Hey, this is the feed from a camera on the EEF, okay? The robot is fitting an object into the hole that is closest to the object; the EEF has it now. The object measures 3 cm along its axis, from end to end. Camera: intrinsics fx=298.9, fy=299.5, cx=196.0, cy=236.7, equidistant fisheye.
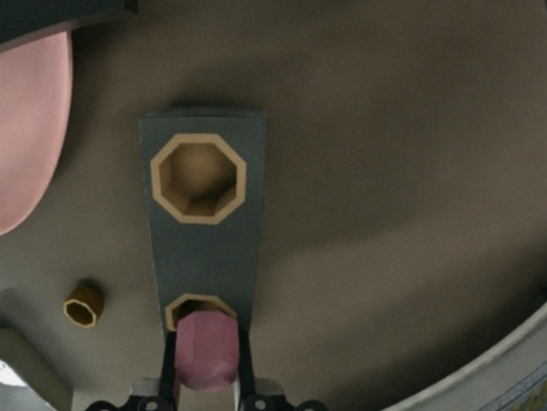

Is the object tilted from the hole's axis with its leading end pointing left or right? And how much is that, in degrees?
Left, 8.0 deg
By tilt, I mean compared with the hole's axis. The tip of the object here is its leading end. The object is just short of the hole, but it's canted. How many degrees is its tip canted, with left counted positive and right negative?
+8.0°
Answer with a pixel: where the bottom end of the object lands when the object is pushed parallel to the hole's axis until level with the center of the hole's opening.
(209, 319)
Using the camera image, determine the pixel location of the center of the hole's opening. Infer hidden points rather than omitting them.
(200, 321)
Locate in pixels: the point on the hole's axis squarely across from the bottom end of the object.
(199, 330)
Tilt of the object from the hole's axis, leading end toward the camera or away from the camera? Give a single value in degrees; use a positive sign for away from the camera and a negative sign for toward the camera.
-9.3
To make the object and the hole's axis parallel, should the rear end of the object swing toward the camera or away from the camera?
Toward
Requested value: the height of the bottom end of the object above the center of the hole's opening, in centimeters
0.59 cm
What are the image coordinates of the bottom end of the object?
(207, 328)
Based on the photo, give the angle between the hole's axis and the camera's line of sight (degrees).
46.1 deg
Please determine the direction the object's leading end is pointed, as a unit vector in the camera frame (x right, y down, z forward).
[0.03, -0.64, 0.77]
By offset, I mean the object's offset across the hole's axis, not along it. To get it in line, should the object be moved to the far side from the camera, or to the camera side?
To the far side from the camera, 2.5 mm.
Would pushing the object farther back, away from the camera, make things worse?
No
